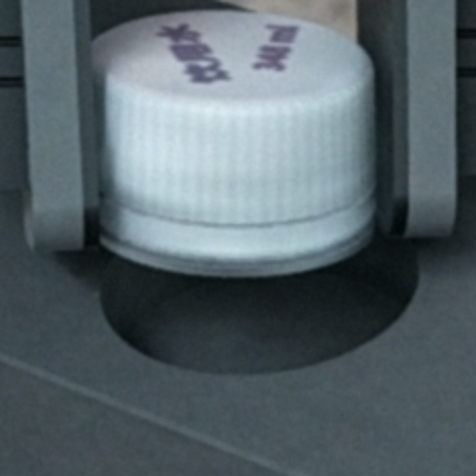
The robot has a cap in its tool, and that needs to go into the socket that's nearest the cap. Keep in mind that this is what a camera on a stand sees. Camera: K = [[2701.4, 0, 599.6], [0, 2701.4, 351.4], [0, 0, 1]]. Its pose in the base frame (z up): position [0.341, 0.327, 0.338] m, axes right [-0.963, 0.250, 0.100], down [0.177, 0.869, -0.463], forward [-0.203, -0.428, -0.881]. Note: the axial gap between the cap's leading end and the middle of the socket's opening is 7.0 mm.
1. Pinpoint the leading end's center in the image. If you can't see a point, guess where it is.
[232, 218]
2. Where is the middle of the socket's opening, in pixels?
[260, 278]
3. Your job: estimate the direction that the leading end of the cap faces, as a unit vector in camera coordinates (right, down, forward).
[-0.07, 0.90, 0.42]
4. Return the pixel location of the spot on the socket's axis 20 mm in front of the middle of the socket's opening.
[241, 121]
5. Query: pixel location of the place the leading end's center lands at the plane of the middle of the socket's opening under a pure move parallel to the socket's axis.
[239, 272]
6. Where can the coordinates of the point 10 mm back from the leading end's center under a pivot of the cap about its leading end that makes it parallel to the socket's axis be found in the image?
[222, 140]
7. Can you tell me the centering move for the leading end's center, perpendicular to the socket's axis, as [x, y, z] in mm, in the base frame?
[-2.0, 1.6, 0.8]
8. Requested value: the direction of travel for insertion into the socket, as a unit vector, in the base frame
[0.00, 0.44, -0.90]
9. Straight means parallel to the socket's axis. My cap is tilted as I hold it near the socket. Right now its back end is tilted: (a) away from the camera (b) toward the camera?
a
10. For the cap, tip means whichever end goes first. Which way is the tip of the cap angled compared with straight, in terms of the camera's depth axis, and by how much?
Toward the camera, 11°
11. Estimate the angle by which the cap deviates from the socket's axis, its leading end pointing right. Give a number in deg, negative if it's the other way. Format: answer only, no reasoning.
-7
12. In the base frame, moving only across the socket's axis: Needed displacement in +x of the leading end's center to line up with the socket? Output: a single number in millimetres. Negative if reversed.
-2.0
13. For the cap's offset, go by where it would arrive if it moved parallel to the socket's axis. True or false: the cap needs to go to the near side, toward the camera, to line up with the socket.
True
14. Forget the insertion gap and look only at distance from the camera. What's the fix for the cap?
Move it toward the camera.
